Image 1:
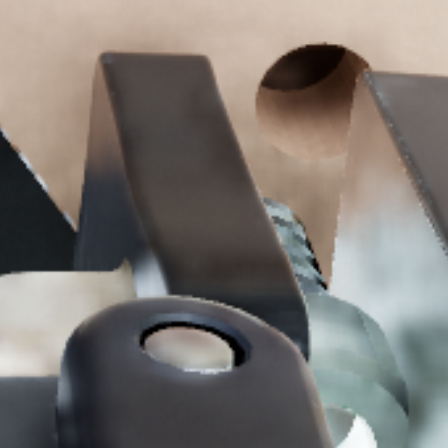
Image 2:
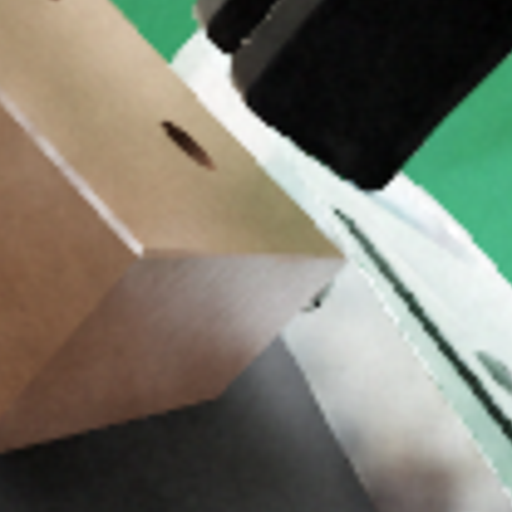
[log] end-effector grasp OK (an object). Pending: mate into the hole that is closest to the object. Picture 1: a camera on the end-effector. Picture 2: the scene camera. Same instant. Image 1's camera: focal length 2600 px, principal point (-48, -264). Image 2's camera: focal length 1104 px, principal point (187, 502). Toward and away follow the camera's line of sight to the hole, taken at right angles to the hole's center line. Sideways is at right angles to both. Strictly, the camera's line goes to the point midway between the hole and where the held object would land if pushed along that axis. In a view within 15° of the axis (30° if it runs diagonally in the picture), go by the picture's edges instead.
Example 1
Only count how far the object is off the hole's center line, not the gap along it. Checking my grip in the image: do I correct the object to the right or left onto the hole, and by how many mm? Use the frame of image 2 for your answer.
Left, 8.6 mm
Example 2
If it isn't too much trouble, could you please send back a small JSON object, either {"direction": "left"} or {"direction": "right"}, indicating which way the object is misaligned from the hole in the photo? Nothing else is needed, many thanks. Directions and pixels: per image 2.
{"direction": "right"}
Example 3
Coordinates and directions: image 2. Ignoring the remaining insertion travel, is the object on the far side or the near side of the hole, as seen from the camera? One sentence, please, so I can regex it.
It is on the near side.
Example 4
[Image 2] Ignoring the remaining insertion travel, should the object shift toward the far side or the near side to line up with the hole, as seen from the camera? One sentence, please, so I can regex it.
It should shift toward the far side.
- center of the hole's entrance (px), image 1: (318, 101)
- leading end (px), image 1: (250, 249)
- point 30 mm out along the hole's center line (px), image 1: (413, 321)
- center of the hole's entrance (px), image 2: (188, 144)
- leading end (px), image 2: (291, 136)
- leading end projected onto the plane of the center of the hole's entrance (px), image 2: (239, 195)
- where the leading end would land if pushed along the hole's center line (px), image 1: (229, 186)
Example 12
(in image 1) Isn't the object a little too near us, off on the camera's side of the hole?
No
